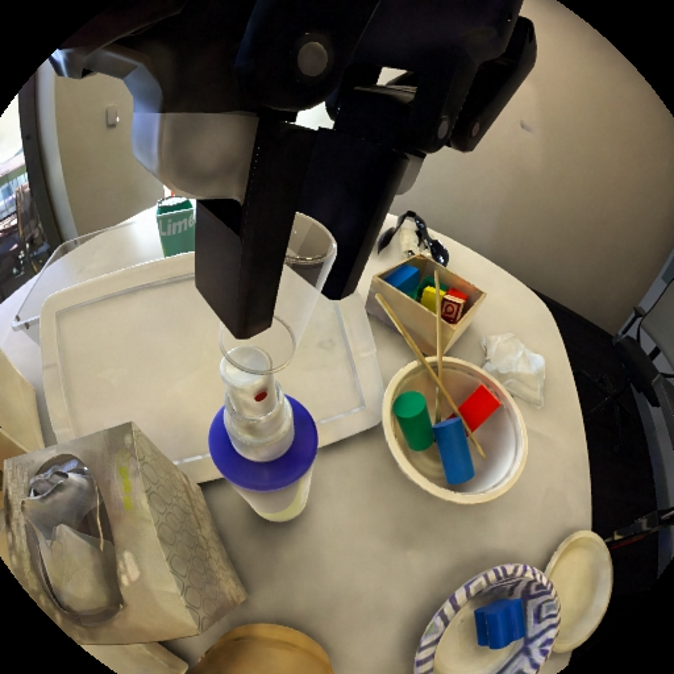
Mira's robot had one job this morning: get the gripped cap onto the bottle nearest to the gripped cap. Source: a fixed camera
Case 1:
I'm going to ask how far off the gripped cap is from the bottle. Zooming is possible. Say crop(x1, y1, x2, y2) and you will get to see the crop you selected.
crop(170, 280, 310, 420)
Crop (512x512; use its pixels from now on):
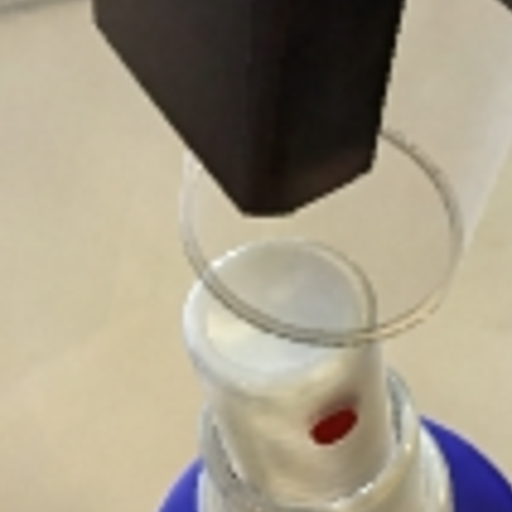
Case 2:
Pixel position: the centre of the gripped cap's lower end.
[323, 220]
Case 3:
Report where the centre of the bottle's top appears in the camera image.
[278, 306]
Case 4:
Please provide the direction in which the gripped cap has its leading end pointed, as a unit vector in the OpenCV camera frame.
[-0.37, 0.60, 0.71]
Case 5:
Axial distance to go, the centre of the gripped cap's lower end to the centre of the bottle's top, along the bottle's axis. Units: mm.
5 mm
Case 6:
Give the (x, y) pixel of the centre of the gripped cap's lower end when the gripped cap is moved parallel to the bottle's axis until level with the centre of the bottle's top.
[327, 261]
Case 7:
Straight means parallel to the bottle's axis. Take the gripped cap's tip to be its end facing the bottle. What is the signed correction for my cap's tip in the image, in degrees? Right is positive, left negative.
12°
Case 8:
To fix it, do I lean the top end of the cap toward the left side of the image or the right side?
Left side
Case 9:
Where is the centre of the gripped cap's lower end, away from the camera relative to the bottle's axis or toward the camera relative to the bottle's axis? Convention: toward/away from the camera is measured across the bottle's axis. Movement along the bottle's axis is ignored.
away
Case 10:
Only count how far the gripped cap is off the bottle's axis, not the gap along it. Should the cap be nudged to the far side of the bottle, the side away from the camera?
No
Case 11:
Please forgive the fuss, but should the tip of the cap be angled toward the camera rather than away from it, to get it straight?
Yes
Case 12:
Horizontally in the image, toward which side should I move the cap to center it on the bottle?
The left.
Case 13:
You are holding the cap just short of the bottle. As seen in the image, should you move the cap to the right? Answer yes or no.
No
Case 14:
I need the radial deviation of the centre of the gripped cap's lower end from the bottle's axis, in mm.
6 mm
